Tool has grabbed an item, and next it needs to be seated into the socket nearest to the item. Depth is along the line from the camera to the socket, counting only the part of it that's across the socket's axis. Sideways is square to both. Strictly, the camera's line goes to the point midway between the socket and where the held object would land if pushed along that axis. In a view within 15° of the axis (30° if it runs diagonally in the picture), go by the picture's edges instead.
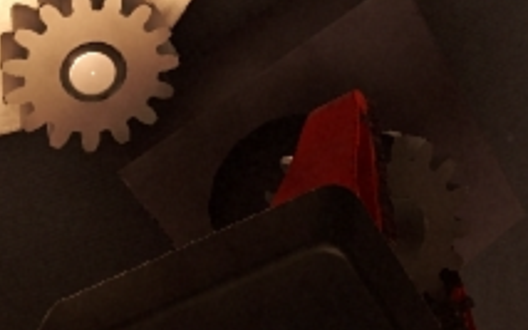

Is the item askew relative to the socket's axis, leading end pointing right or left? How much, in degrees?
Left, 16°
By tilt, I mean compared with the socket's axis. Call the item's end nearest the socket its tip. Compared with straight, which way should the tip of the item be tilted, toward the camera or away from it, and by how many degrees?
Toward the camera, 5°
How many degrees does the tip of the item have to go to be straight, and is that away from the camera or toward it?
5°, toward the camera
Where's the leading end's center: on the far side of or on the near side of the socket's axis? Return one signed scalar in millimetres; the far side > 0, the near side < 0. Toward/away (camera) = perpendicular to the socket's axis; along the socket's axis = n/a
-6.4
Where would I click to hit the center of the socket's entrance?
(292, 193)
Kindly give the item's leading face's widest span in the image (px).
181 px
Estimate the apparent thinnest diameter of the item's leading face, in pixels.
142 px
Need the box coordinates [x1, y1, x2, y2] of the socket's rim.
[208, 113, 368, 271]
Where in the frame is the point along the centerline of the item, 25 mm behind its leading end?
(398, 232)
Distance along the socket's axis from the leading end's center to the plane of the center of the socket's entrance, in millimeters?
29.2 mm
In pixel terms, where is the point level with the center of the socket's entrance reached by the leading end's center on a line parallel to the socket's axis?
(300, 161)
